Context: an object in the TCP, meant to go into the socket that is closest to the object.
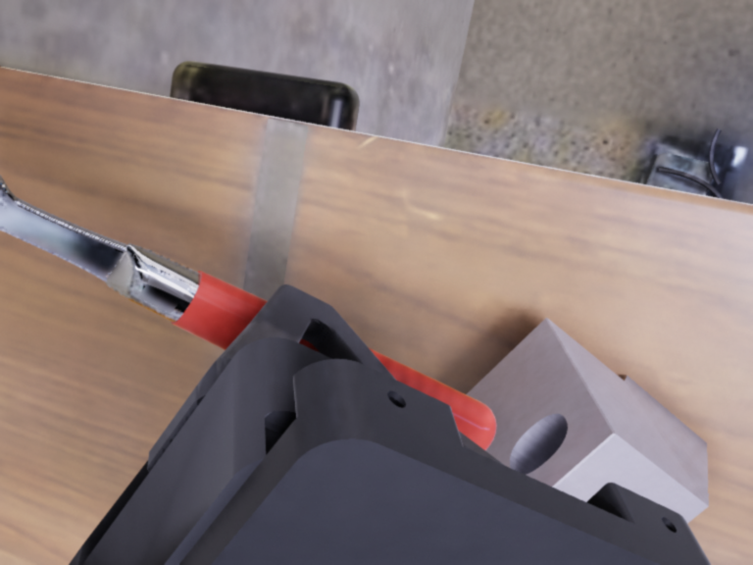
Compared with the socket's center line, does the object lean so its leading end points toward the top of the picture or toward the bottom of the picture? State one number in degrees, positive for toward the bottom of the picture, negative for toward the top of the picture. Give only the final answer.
-8
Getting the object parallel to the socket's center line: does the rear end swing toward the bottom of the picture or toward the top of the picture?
Up
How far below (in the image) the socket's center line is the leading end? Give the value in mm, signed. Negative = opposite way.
+7
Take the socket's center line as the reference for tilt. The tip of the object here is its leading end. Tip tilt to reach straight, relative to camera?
4° toward the camera.
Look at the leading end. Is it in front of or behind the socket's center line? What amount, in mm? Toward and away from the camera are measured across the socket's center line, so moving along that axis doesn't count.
Behind, 3 mm
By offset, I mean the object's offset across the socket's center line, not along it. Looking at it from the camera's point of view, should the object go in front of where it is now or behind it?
front
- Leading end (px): (484, 440)
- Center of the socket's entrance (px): (537, 444)
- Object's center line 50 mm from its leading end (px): (326, 364)
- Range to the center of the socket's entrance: 22.5 cm
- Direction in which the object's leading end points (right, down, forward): [0.79, 0.44, 0.42]
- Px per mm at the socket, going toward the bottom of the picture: 3.8
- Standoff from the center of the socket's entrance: 12 mm
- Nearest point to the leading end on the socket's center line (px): (505, 420)
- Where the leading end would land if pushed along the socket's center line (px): (516, 463)
